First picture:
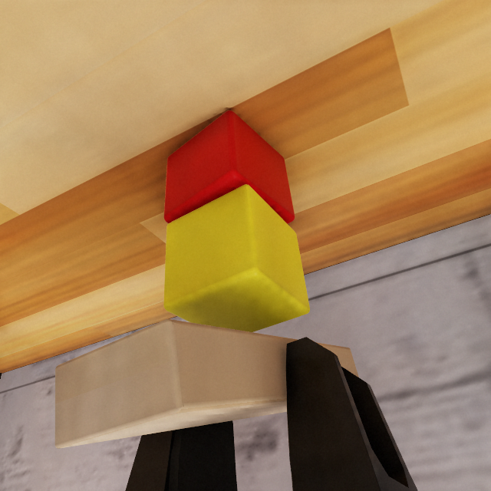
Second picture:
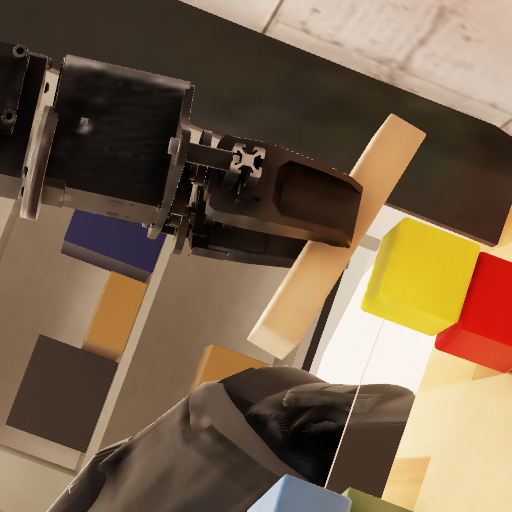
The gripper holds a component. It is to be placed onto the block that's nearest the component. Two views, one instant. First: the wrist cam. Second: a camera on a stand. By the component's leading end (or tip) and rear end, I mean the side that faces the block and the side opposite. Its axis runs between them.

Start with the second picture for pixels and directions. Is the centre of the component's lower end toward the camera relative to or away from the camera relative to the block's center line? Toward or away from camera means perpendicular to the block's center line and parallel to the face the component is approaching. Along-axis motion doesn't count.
toward

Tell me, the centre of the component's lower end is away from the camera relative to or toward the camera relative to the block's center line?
toward

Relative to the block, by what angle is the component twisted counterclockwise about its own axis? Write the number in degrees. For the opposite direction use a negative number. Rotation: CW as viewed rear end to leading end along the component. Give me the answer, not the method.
0

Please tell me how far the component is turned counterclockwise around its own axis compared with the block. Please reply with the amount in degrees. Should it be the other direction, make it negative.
0

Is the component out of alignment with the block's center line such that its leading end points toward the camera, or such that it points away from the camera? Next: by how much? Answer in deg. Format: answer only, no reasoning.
toward, 5°

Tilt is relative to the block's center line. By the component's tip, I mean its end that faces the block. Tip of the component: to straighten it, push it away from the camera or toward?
Away

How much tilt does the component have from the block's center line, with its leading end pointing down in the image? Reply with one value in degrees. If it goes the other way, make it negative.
12

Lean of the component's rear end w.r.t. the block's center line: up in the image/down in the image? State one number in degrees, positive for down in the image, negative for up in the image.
-12
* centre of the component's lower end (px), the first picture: [242, 353]
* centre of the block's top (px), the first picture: [239, 312]
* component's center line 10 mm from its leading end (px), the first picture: [251, 393]
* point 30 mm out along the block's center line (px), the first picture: [249, 430]
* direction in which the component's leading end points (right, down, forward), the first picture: [-0.21, -0.89, 0.41]
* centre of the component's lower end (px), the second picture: [354, 247]
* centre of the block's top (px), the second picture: [380, 263]
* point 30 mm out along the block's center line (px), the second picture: [301, 233]
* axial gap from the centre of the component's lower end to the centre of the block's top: 11 mm
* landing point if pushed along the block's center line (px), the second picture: [383, 258]
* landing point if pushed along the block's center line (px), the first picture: [239, 315]
